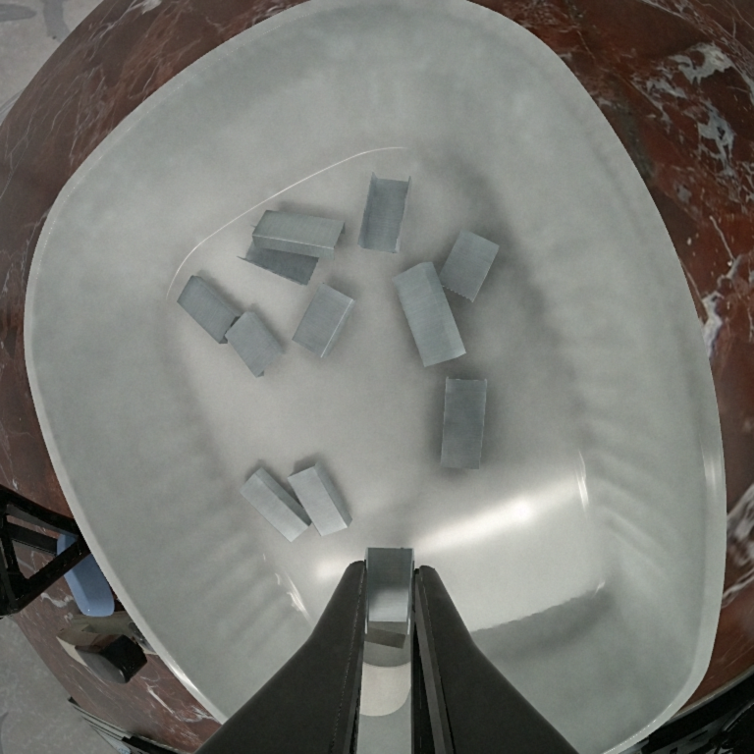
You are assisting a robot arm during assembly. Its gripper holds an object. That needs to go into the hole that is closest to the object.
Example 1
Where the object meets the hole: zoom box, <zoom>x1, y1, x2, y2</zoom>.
<zoom>310, 500, 470, 660</zoom>
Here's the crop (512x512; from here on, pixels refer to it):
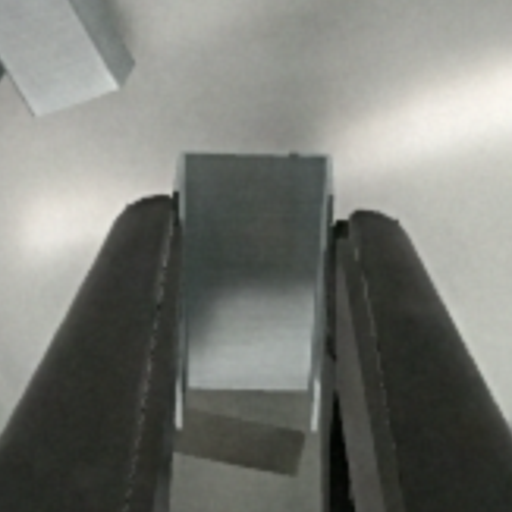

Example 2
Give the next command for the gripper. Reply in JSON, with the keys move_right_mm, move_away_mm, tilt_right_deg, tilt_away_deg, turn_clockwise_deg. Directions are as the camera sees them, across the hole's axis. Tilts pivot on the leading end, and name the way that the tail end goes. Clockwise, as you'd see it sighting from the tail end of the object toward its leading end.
{"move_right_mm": -0.5, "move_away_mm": 2.0, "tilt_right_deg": 6, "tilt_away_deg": 1, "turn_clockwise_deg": 9}

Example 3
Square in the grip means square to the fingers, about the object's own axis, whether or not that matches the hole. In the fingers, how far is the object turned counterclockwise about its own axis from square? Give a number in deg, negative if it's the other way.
-1
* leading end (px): (247, 407)
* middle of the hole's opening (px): (235, 441)
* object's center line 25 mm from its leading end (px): (253, 212)
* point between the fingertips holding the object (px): (251, 257)
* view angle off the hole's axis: 42°
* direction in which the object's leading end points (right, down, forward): [-0.01, 0.99, 0.15]
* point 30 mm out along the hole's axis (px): (277, 221)
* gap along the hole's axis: 7.5 mm
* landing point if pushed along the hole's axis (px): (237, 455)
